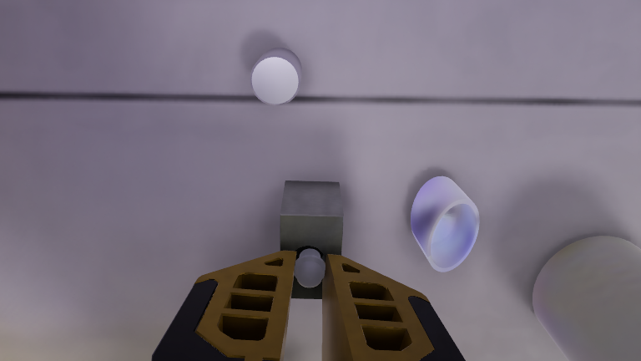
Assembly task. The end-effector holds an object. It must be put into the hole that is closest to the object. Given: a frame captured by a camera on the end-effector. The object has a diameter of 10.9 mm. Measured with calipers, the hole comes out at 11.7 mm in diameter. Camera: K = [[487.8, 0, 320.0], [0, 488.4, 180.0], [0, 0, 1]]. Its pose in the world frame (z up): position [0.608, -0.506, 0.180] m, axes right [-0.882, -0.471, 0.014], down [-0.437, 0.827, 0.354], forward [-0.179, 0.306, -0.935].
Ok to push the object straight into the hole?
No. Swing the object's tail end 6° to the near side, pivoting on its leading end. Move the object 1 mm left and 2 mm to the far side. Then push it straight in.

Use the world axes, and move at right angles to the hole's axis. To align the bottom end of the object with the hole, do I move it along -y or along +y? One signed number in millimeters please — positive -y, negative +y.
-2

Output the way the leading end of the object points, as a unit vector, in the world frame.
[0.04, -0.10, -0.99]

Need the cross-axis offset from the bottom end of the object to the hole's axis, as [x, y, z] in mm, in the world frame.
[-0.2, 1.8, 0.0]

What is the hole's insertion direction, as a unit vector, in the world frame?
[0.00, 0.00, -1.00]

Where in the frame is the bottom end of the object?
[309, 257]

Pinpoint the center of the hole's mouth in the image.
[307, 260]

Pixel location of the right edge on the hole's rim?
[324, 261]

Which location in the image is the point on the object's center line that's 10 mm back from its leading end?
[309, 275]

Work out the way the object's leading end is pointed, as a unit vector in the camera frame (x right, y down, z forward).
[-0.01, -0.45, 0.89]

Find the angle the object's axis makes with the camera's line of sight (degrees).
36

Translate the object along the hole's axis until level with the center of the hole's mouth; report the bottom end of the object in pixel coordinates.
[309, 256]

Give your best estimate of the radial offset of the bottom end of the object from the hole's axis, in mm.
2
